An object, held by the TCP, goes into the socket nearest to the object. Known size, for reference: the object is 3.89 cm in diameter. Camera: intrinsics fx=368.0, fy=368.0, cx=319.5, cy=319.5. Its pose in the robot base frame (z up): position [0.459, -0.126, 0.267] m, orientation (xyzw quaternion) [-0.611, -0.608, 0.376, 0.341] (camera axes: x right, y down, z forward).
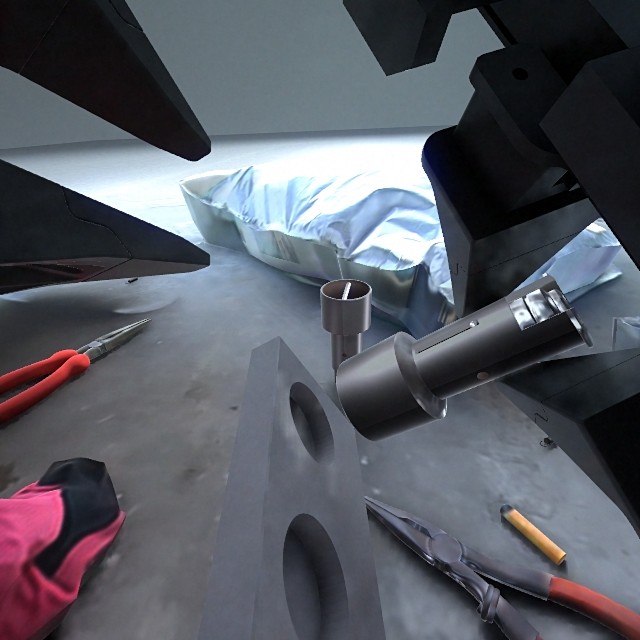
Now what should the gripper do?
Tilt the object's rear end 16° farther from the camera, pivoting on its leading end. Shift the object 4.1 mm closer to the camera. Then push it straight in.
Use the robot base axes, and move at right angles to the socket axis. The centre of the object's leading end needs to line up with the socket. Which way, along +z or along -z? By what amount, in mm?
2.0 mm +z
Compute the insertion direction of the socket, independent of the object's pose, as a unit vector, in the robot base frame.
[0.02, -0.88, -0.47]
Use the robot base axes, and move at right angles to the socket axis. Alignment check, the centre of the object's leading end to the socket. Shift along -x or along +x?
+x
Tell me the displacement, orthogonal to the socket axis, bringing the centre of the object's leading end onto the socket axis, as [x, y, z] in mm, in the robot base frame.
[3.4, -1.0, 2.0]
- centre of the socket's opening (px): [313, 422]
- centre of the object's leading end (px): [363, 399]
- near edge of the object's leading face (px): [342, 408]
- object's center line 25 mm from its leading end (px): [410, 378]
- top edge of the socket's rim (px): [296, 381]
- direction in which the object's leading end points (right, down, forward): [-0.74, 0.46, 0.50]
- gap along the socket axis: 25.4 mm
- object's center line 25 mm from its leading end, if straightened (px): [413, 377]
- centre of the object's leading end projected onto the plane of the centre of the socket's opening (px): [315, 420]
